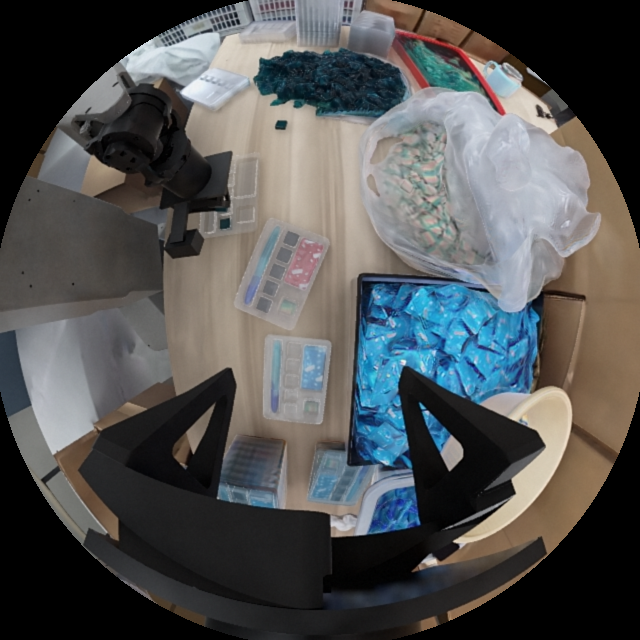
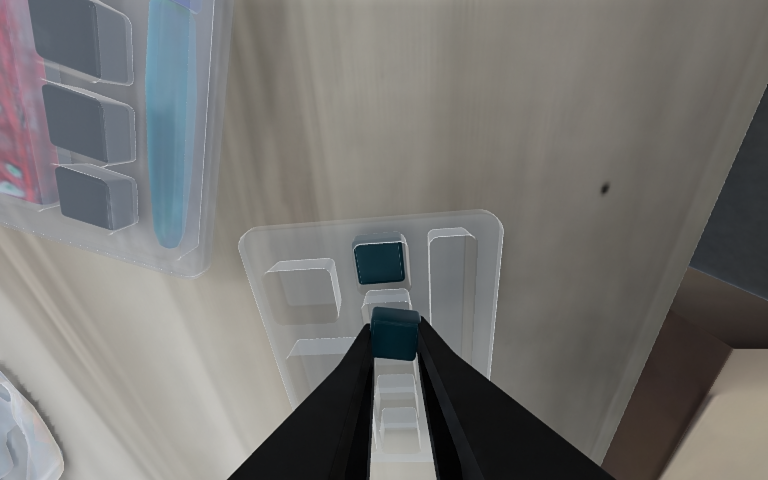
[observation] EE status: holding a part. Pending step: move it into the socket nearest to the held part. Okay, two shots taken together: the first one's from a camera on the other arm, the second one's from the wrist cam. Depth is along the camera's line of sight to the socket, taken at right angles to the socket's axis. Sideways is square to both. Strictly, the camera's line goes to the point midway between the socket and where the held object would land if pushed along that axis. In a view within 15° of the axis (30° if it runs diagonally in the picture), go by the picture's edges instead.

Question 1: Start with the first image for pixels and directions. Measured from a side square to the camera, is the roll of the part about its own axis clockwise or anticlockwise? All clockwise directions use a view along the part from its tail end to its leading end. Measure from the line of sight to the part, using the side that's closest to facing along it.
anticlockwise
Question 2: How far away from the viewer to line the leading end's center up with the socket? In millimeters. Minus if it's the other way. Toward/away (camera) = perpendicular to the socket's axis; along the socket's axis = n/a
-2
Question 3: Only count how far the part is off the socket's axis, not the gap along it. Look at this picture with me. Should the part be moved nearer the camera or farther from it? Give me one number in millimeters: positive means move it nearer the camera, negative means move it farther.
+2 mm
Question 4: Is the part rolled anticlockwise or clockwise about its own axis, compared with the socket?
clockwise
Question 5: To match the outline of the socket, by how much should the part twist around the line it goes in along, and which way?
Anticlockwise, 11°.
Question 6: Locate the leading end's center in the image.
(223, 207)
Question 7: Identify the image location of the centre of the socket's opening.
(224, 207)
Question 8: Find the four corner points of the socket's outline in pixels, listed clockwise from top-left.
(219, 202), (231, 200), (230, 212), (218, 214)
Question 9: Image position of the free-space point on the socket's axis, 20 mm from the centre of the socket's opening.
(220, 203)
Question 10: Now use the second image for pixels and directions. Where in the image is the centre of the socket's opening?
(388, 324)
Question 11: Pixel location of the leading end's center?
(393, 325)
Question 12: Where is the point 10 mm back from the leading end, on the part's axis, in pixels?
(394, 342)
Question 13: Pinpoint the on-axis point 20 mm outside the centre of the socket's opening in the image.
(387, 362)
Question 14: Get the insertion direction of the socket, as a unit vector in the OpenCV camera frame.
[0.03, -0.38, 0.93]
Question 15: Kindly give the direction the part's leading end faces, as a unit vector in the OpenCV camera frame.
[0.03, -0.34, 0.94]
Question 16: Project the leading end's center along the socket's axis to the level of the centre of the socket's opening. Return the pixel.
(393, 324)
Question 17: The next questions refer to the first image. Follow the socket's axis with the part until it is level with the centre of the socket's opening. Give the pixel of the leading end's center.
(223, 207)
